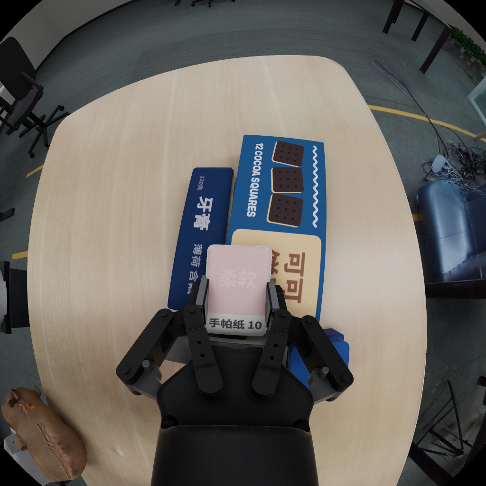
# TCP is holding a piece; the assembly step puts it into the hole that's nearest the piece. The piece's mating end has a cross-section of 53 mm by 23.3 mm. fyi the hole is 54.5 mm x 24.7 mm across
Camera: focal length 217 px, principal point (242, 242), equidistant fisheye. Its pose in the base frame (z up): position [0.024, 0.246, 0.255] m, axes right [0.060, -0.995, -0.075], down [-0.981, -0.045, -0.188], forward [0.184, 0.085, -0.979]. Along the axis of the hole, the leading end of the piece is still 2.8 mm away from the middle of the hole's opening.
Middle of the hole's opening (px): (217, 333)
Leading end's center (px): (234, 333)
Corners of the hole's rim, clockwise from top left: (183, 332), (192, 327), (248, 333), (246, 340)
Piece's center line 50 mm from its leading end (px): (238, 276)
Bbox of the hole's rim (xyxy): [183, 327, 248, 340]
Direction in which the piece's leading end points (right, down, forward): [-0.07, 0.98, -0.20]
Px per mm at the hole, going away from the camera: 0.3
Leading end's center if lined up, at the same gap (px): (217, 330)
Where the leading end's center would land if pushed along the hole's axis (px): (234, 336)
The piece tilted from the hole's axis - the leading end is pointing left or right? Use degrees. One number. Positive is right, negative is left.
0
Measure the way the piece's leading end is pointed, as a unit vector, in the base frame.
[-1.00, 0.00, 0.02]
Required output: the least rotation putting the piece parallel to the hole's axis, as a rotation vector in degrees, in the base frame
[0, -1, 0]
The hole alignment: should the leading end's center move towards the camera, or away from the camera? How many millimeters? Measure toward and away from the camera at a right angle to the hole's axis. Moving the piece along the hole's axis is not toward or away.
Hard to tell from this view: somewhere between 0.0 mm and 16.0 mm away. A closer look or another angle would help.
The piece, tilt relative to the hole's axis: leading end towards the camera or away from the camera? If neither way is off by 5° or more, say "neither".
neither
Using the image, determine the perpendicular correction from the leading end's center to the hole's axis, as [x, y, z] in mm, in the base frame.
[0.0, 15.6, -2.3]
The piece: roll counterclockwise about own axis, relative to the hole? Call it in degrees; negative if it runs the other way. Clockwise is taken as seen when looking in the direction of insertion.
7
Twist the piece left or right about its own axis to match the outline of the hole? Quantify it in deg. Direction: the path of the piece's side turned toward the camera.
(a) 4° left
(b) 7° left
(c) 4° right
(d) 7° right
b
